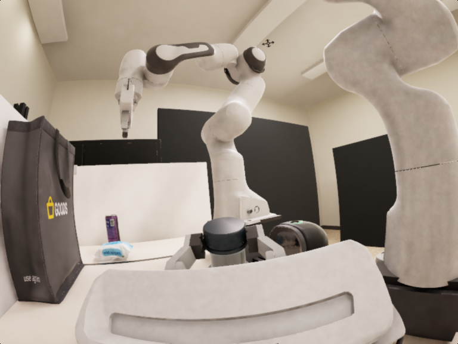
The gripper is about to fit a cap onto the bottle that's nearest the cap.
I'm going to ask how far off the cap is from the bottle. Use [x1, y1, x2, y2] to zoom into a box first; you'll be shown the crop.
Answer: [190, 200, 290, 300]
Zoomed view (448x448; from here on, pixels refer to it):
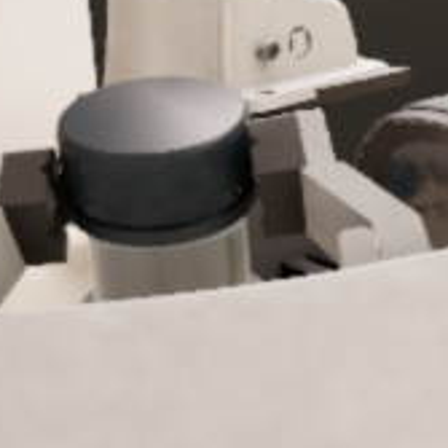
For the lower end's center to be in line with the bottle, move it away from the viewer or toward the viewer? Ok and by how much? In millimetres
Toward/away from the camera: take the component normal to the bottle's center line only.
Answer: 0 mm
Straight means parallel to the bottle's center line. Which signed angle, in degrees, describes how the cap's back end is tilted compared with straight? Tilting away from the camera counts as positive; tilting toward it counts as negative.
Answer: -15°
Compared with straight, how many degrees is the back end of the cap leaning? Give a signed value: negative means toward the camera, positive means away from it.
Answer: -15°
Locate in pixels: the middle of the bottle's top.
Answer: (166, 224)
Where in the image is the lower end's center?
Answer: (161, 195)
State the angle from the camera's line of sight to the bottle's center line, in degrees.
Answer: 73 degrees
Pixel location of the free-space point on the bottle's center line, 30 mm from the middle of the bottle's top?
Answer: (151, 82)
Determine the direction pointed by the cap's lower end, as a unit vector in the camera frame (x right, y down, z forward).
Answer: [0.09, 0.98, 0.16]
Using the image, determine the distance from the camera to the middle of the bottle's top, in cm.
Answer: 18.6 cm
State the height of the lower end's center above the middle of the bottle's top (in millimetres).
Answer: 6 mm
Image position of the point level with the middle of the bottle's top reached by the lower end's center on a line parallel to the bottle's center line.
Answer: (164, 224)
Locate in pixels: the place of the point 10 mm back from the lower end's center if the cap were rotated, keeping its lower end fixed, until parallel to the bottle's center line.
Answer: (156, 148)
